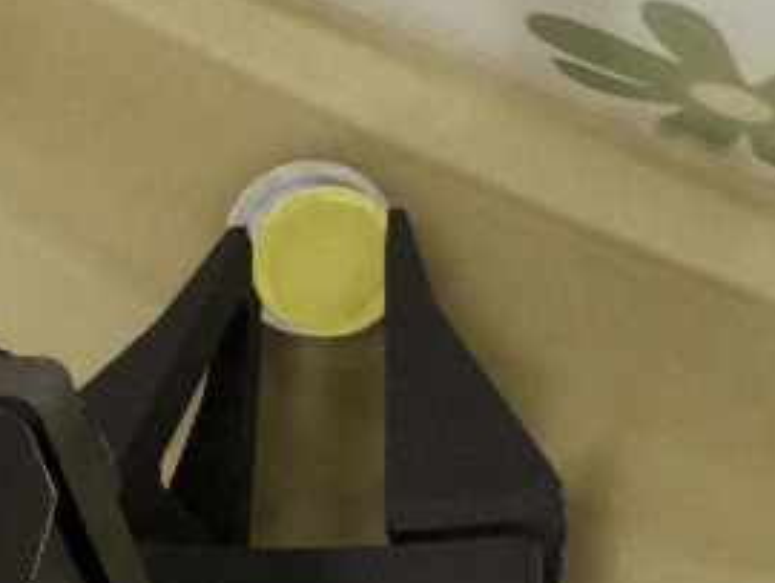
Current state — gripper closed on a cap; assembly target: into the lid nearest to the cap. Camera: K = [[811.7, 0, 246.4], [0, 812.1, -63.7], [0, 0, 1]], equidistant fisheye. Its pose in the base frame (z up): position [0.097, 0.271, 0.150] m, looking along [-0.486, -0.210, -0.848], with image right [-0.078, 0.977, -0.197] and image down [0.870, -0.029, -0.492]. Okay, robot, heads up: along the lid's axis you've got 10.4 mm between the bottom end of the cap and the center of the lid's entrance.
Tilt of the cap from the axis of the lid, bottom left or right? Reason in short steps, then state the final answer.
Bottom at (334, 267)
10 mm back along its center line: (324, 258)
If it were straight, that would be at (329, 262)
The difference has a component of 4.8 px left
At about 5.1 px/mm, that's 4.8 / 5.1 = 0.9 mm
Its top leans asin(0.9 / 10) = 5° that way, so its bottom points right
Answer: right
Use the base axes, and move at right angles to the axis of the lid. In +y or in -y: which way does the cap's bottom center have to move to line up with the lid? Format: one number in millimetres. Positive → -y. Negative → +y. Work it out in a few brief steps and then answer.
Move right ≈ -6.3 mm, along [-0.08, 1.00, 0.00]
Move down in the image ≈ -6.5 mm, along [1.00, 0.08, 0.00]
y: -6.3 × 1.0 + -6.5 × 0.08 = -6.8 mm
Answer: 6.8
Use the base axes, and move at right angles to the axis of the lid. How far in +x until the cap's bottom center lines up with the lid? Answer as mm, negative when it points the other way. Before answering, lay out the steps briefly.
Move right ≈ -6.3 mm, along [-0.08, 1.00, 0.00]
Move down in the image ≈ -6.5 mm, along [1.00, 0.08, 0.00]
x: -6.3 × -0.08 + -6.5 × 1.0 = -6.0 mm
Answer: -6.0
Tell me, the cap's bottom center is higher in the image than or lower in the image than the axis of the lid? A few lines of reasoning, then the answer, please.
Bottom at (334, 267), lid at (309, 245)
Gap along the axis ≈ 10.4 mm
Pushed straight in, it lands at (338, 272)
Its miss has a component of 28.5 px down in the image
Scale that way ≈ 4.4 px/mm
Offset = 28.5 / 4.4 = 6.5 mm
Answer: lower
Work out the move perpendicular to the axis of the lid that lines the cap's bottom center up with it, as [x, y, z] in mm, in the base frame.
[-6.0, -6.8, 0.0]
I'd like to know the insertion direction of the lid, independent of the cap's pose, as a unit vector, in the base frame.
[0.00, 0.00, -1.00]
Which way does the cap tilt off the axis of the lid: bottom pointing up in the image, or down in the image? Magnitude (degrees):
down, 5°
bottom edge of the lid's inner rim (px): (311, 329)
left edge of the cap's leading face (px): (264, 271)
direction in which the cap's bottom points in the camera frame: [0.29, 0.55, 0.78]
